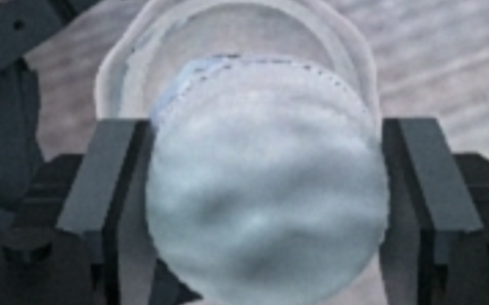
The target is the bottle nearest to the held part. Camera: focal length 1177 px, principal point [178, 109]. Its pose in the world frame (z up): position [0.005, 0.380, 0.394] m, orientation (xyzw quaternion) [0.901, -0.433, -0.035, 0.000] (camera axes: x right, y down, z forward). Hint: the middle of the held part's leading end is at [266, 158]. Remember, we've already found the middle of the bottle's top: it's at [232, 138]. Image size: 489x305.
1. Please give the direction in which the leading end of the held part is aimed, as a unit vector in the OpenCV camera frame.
[0.07, -0.36, 0.93]
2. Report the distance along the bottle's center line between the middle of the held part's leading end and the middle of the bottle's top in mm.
Unclear from nearly end-on: probably 0 to 16 mm. A side view would help.
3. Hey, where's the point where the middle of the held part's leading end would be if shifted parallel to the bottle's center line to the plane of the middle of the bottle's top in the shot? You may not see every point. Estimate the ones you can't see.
[265, 154]
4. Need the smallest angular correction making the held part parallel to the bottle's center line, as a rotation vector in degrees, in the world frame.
[-11, 15, 0]
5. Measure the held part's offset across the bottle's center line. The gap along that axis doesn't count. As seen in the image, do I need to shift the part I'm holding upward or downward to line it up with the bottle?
upward
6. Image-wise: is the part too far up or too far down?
Too far down
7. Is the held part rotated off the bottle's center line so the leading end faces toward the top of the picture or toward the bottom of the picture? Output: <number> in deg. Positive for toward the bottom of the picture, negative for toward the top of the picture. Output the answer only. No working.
-19
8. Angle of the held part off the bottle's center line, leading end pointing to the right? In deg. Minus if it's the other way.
1
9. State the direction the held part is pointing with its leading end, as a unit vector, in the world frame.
[0.26, 0.20, -0.95]
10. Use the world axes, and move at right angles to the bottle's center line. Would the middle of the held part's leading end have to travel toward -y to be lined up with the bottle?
no
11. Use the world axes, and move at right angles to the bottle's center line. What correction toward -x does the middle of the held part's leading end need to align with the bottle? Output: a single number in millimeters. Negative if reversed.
1.2
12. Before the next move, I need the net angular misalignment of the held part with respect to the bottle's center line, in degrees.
19
